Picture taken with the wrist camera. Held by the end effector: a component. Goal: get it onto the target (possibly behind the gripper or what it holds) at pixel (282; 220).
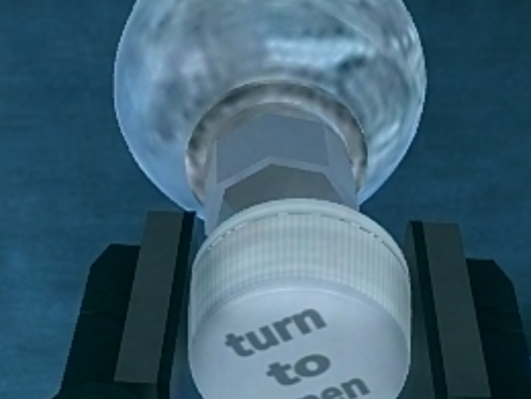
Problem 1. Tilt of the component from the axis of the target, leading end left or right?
Right
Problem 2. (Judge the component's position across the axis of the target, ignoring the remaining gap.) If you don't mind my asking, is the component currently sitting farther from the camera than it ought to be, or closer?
closer
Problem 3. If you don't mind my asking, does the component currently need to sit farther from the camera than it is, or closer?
farther
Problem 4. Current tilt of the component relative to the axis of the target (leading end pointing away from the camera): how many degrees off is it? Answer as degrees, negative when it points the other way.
0
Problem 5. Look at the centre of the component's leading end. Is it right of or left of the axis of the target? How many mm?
1.5 mm right
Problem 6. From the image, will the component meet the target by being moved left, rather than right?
Yes
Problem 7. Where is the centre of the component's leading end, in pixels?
[299, 287]
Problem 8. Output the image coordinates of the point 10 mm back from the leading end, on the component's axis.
[299, 333]
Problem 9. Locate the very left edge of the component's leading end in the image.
[191, 293]
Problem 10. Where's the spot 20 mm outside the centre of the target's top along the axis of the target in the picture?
[290, 296]
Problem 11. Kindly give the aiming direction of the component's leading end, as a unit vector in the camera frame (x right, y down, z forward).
[0.04, -0.60, 0.80]
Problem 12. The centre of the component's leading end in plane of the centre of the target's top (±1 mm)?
No
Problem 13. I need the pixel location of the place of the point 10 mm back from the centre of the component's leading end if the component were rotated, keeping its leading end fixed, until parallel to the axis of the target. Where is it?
[304, 333]
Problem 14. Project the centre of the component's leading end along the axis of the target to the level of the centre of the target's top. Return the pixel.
[287, 177]
